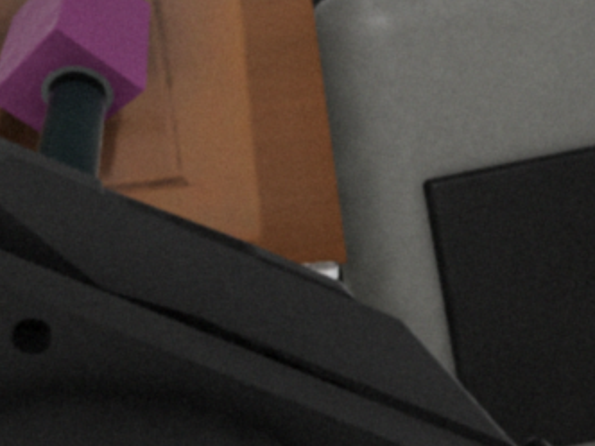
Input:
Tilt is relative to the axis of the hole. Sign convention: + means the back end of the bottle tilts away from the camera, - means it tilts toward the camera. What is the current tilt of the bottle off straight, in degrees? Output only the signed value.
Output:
-5.2
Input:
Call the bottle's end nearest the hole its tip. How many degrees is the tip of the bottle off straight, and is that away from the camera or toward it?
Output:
5.2°, away from the camera
